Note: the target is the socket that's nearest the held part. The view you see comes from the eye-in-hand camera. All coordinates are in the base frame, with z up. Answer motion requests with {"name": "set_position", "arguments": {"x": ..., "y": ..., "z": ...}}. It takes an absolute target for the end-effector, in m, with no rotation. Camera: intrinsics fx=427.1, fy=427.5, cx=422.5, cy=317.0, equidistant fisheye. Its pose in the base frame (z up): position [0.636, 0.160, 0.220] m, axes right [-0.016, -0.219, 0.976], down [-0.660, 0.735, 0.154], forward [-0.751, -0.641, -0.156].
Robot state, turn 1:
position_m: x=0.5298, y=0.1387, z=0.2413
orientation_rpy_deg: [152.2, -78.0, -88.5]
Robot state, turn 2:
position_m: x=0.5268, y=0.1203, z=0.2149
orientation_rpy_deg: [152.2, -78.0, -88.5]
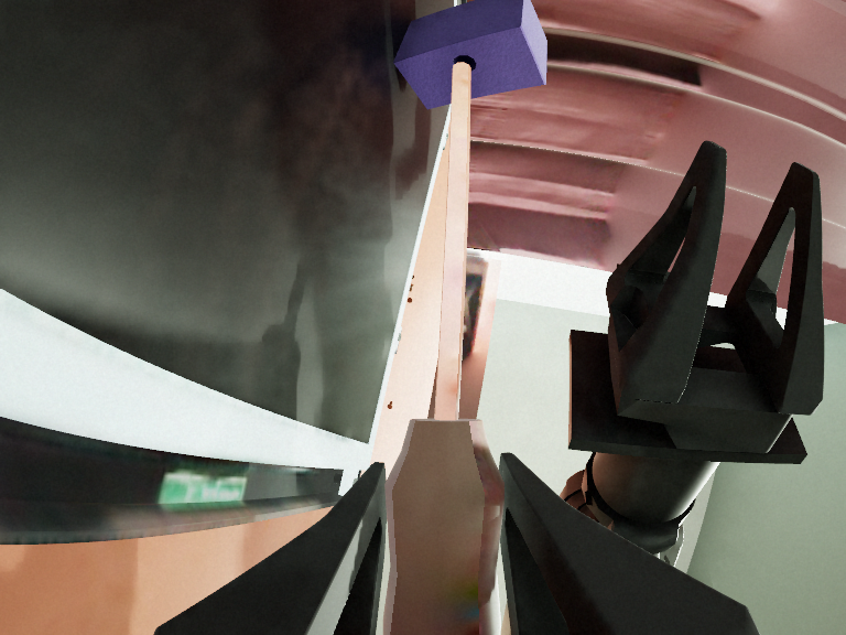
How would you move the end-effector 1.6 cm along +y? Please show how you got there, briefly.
Now at x=0.5268, y=0.1203, z=0.2149
Move by x=0.0000, y=0.0160, z=0.0000
x: 0.5268 + 0.0000 = 0.5268
y: 0.1203 + 0.0160 = 0.1363
z: 0.2149 + 0.0000 = 0.2149
=> {"name": "set_position", "arguments": {"x": 0.5268, "y": 0.1363, "z": 0.2149}}

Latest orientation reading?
[152.2, -78.0, -88.5]
